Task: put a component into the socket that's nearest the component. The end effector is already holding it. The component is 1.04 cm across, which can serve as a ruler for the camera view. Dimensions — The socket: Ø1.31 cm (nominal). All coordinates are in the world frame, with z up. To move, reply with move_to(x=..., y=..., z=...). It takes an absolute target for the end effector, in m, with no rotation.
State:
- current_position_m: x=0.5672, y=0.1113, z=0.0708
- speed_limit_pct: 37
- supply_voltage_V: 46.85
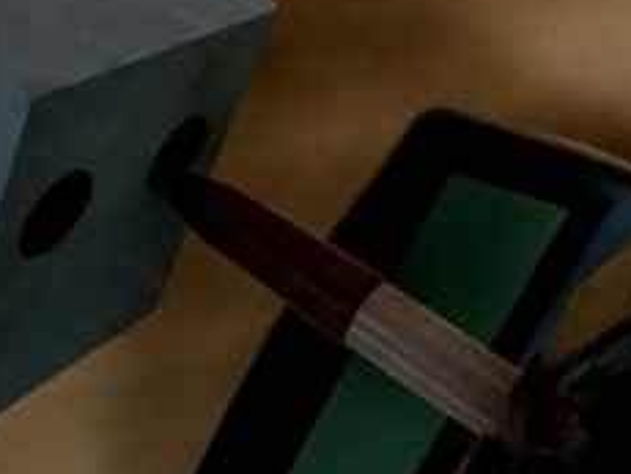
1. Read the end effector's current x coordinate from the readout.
0.5672
